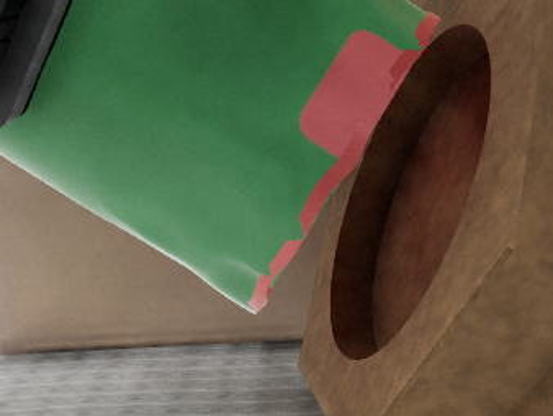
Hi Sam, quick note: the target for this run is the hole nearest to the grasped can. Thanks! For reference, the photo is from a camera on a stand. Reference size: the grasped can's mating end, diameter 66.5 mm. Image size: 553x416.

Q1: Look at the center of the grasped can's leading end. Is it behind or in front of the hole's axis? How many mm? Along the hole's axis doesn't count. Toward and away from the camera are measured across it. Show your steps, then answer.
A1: Leading end at (348, 173), hole at (398, 194)
Gap along the axis ≈ 11.2 mm
Pushed straight in, it lands at (399, 191)
Its miss has a component of 0.4 px toward the viewer
Scale that way ≈ 1.58 px/mm
Offset = 0.4 / 1.58 = 0.3 mm
=> 0.3 mm in front
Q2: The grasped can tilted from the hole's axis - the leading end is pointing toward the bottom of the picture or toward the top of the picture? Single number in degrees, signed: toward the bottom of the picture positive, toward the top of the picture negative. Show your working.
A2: Leading end at (348, 173)
50 mm back along its center line: (130, 34)
If it were straight, that would be at (99, 87)
The difference has a component of 62.4 px toward the top of the picture
At about 5.43 px/mm, that's 62.4 / 5.43 = 11.5 mm
Its rear end leans asin(11.5 / 50) = 13° that way, so its leading end points toward the bottom of the picture
=> 13
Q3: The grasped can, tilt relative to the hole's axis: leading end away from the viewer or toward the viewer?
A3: Toward
